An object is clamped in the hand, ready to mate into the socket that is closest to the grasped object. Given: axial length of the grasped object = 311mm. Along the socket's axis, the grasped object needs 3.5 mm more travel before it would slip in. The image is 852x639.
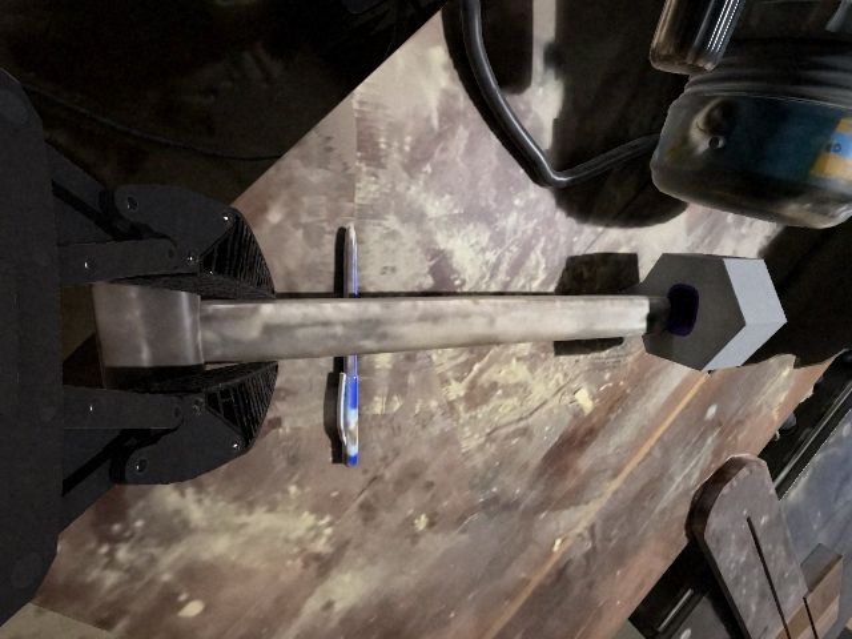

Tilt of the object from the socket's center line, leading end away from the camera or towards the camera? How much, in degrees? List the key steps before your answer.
If it were straight, the object would be seen about 39° from end-on
It's seen about 38° from end-on
Its rear end leans 39 - 38 = 1° towards the camera, so its leading end points away from the camera
Answer: Away, 1 deg
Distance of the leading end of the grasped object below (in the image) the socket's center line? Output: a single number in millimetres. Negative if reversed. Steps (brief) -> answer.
Leading end at (659,314), socket at (680,310)
Gap along the axis ≈ 3.5 mm
Pushed straight in, it lands at (663,314)
Its miss has a component of 3.4 px down in the image
Scale that way ≈ 1.5 px/mm
Offset = 3.4 / 1.5 = 2.3 mm
Answer: 2.3
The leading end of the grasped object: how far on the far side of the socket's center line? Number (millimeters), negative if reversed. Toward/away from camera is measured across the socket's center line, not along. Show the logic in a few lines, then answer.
Leading end at (659,314), socket at (680,310)
Gap along the axis ≈ 3.5 mm
Pushed straight in, it lands at (663,314)
Its miss has a component of 17.7 px away from the camera
Scale that way ≈ 1.37 px/mm
Offset = 17.7 / 1.37 = 12.9 mm
Answer: 12.9
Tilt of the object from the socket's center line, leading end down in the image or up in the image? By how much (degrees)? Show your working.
Leading end at (659,314)
50 mm back along its center line: (604,317)
If it were straight, that would be at (603,318)
The difference has a component of 0.9 px up in the image
At about 1.59 px/mm, that's 0.9 / 1.59 = 0.6 mm
Its rear end leans asin(0.6 / 50) = 1° that way, so its leading end points down in the image
Answer: Down, 1 deg
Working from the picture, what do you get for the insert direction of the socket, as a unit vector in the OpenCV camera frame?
[0.92, -0.05, 0.39]
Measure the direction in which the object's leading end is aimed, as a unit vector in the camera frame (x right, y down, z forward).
[0.91, -0.04, 0.41]
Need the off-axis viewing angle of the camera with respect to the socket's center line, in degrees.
37 deg
